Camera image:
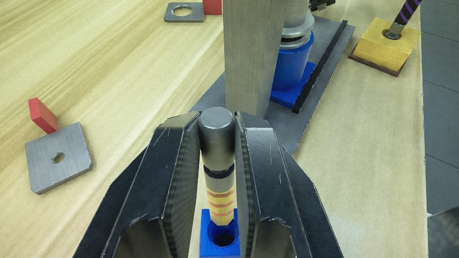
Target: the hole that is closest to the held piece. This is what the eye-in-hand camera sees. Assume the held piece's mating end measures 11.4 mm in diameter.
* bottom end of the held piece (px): (222, 214)
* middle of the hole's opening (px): (222, 230)
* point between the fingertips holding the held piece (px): (218, 116)
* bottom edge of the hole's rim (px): (222, 247)
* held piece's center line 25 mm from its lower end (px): (220, 187)
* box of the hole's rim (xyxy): [208, 215, 237, 247]
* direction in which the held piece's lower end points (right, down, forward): [0.01, 0.71, 0.70]
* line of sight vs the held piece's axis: 25°
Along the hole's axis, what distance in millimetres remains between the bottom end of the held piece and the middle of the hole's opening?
Hard to tell when looking along the axis: roughly 0 to 12 mm. A side view would help.
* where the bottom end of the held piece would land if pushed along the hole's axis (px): (222, 216)
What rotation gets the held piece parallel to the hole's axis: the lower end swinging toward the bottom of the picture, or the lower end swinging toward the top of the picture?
up
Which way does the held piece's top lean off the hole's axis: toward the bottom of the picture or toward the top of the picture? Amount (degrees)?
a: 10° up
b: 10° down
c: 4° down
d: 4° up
a
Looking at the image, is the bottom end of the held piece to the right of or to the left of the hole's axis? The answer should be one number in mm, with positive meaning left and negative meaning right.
0.4
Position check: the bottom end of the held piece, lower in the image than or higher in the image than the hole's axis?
higher
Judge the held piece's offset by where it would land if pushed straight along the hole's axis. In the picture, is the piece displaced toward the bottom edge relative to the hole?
No
